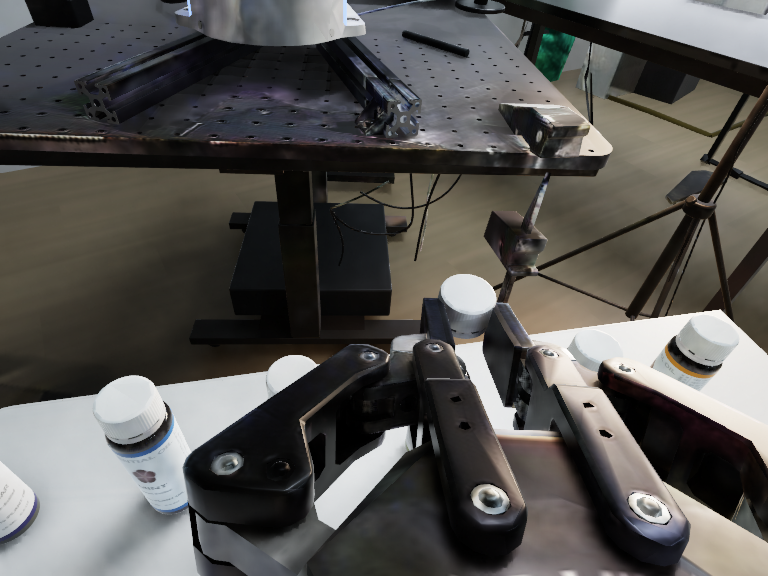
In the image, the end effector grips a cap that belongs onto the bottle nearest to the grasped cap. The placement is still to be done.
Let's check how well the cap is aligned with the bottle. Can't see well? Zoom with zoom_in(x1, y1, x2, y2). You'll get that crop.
zoom_in(380, 260, 550, 430)
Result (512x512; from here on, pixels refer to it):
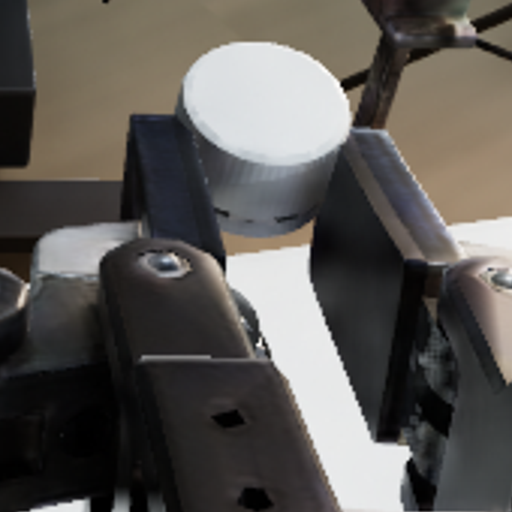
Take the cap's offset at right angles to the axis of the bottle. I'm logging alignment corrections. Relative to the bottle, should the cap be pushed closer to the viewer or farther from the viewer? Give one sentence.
It should be pushed closer to the viewer.
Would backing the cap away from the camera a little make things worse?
Yes
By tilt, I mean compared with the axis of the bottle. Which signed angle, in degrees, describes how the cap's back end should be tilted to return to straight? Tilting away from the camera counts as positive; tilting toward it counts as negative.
+4°
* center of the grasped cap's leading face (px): [246, 171]
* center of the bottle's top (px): [204, 321]
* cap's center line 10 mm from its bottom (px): [260, 120]
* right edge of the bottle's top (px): [260, 337]
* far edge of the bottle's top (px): [215, 279]
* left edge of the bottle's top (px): [148, 305]
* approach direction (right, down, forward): [-0.06, 0.73, 0.68]
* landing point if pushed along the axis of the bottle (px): [210, 309]
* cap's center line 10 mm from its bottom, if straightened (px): [260, 116]
